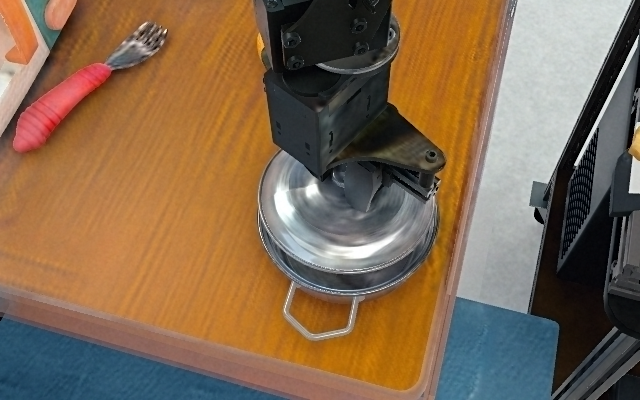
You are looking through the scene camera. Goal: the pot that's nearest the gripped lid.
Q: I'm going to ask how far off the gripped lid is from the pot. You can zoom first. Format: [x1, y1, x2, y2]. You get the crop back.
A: [150, 60, 490, 400]
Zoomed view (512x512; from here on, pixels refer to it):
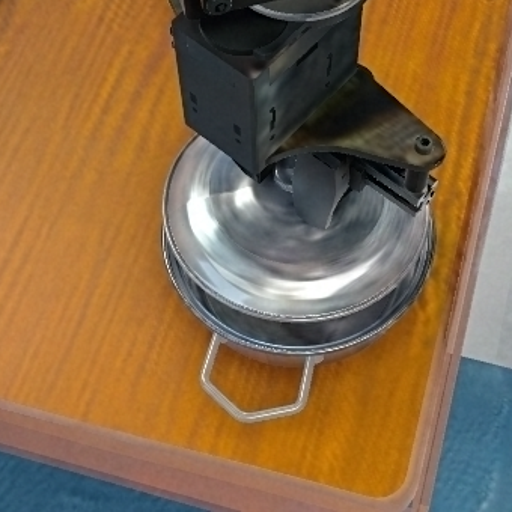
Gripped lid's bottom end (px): [297, 206]
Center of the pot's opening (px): [297, 228]
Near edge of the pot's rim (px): [298, 351]
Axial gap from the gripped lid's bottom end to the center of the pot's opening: 9 mm
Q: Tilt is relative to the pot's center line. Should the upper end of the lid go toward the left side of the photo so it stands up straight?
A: Yes
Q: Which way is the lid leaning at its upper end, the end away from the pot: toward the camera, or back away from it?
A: Back away from it
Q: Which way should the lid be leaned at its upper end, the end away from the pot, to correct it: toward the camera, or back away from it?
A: Toward the camera
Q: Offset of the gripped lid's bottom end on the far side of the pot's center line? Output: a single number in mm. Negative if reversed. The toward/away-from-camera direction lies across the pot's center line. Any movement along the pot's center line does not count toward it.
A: 4
